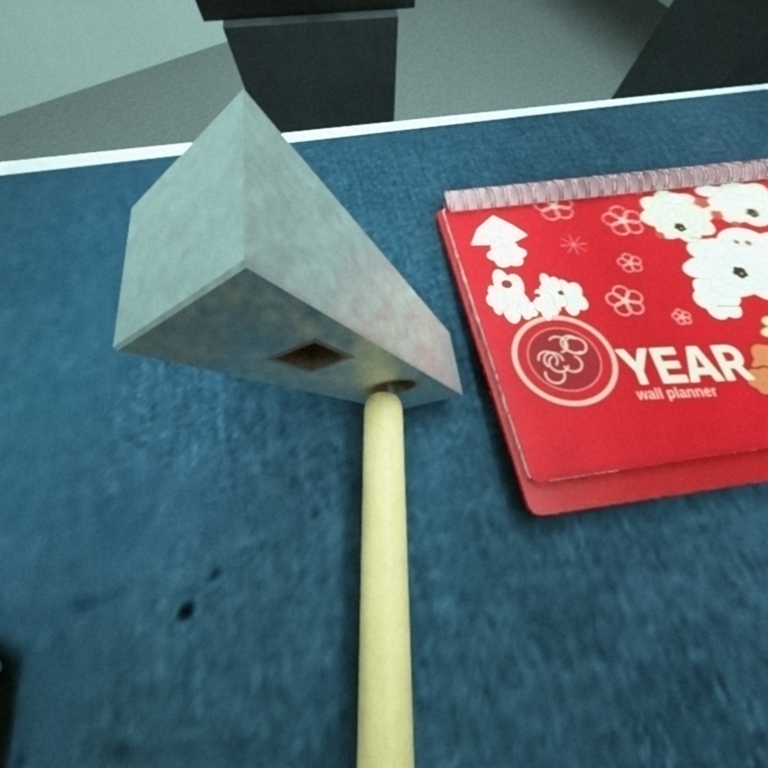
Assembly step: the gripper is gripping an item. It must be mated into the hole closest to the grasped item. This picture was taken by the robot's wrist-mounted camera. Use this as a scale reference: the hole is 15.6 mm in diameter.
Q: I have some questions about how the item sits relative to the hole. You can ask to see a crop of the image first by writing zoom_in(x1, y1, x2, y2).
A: zoom_in(260, 300, 490, 530)
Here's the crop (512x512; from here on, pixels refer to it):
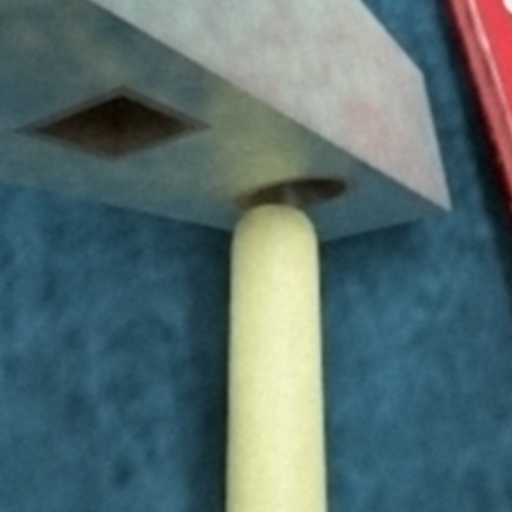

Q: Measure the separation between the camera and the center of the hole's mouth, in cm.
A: 9.5 cm

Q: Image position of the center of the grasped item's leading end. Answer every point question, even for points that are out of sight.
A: (274, 207)

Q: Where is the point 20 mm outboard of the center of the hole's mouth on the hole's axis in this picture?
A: (316, 329)

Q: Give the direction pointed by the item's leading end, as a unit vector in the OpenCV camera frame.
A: [-0.01, -0.96, 0.27]

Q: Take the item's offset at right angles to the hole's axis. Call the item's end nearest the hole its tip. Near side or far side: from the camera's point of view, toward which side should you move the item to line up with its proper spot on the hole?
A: Near side

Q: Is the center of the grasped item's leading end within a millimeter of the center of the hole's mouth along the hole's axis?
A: yes

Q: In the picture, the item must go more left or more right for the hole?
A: More right

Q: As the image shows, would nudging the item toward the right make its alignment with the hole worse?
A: No

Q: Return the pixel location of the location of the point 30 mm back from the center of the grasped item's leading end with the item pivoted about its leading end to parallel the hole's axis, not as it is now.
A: (302, 404)

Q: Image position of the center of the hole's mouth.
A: (296, 194)

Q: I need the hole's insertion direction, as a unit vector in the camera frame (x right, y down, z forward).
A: [-0.14, -0.95, 0.27]

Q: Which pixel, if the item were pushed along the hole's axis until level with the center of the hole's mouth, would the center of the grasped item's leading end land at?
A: (274, 206)

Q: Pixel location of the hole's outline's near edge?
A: (295, 180)

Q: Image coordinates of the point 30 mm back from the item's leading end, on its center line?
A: (275, 405)
